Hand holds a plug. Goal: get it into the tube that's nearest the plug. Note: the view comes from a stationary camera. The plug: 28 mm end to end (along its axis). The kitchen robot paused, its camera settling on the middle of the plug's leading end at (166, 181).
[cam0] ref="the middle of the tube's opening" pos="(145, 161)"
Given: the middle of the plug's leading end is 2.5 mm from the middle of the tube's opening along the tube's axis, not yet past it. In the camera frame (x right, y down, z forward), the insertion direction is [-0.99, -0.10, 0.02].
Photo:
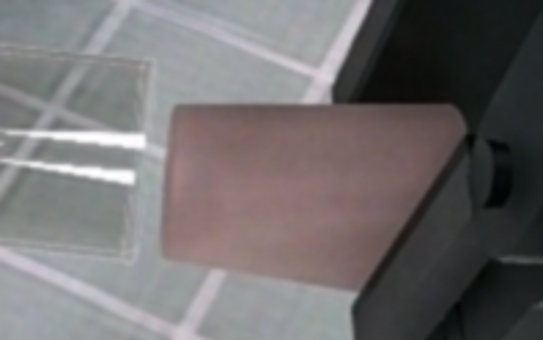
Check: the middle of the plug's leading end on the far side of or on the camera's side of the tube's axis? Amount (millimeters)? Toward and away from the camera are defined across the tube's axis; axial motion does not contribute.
Hard to tell from this view: probably between 0.0 mm and 30.0 mm to the far side. I'd look again from closer, or from another side.
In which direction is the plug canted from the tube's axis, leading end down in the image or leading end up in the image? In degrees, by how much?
Down, 1°
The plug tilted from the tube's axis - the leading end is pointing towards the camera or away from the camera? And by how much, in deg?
0°
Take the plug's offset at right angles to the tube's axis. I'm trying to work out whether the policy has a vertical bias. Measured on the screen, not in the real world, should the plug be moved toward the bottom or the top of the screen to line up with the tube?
Top
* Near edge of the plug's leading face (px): (169, 182)
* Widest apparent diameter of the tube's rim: 180 px
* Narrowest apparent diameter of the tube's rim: 6 px
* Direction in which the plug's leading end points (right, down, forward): [-1.00, -0.08, 0.03]
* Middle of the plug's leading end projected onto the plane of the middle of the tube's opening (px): (141, 178)
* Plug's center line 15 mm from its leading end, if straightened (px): (318, 197)
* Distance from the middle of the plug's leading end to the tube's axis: 7.5 mm
